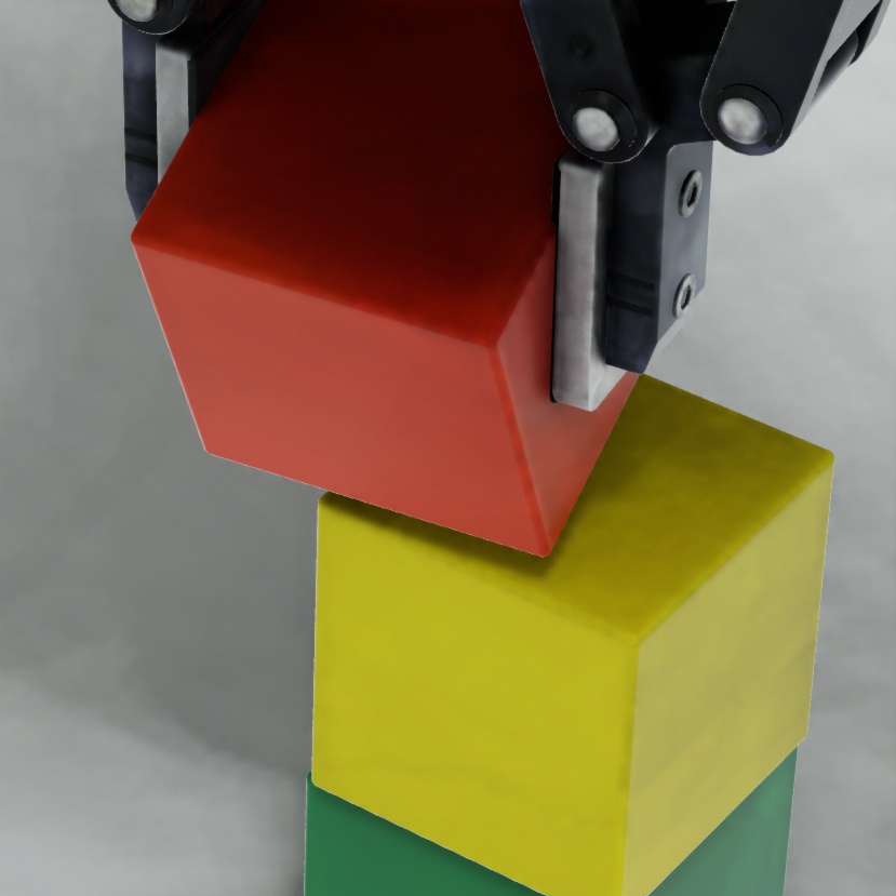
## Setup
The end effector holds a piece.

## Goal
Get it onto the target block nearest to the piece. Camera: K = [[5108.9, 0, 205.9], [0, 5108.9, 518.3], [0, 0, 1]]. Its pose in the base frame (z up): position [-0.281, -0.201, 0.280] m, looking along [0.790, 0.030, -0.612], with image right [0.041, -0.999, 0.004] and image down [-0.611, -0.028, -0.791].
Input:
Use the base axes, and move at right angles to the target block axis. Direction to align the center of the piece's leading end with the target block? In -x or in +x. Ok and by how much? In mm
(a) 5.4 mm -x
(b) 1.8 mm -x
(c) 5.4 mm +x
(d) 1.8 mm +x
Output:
a

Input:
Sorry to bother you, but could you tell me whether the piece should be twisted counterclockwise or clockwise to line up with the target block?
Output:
Clockwise

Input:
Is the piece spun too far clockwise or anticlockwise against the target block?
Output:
anticlockwise

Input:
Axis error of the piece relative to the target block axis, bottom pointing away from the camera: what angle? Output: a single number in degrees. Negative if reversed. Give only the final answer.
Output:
21

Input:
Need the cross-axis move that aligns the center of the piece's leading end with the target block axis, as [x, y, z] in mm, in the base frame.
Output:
[-5.4, -16.9, 0.0]

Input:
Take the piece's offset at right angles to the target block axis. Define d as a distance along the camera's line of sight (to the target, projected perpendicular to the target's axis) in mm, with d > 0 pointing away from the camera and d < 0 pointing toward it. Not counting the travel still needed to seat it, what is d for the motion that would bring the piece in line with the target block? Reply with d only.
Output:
-4.7

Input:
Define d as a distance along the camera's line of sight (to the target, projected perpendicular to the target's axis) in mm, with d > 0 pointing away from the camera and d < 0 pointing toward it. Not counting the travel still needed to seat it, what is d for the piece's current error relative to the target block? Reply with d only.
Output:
4.7

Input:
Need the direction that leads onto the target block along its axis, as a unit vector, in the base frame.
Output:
[0.00, 0.00, -1.00]

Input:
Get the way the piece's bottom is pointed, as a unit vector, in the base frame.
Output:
[0.34, -0.18, -0.92]

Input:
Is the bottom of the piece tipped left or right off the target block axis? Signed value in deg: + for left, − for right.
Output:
-10

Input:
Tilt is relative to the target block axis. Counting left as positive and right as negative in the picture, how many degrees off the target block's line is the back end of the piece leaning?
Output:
10°
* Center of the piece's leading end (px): (452, 355)
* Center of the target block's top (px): (577, 473)
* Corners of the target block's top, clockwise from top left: (312, 497), (524, 318), (840, 450), (636, 642)
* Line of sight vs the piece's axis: 35°
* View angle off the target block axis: 53°
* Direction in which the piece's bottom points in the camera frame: [0.19, 0.53, 0.83]
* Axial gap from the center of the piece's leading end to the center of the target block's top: 14.6 mm
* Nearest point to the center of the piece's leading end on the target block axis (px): (583, 383)
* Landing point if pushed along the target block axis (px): (448, 445)
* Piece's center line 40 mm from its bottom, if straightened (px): (463, 95)
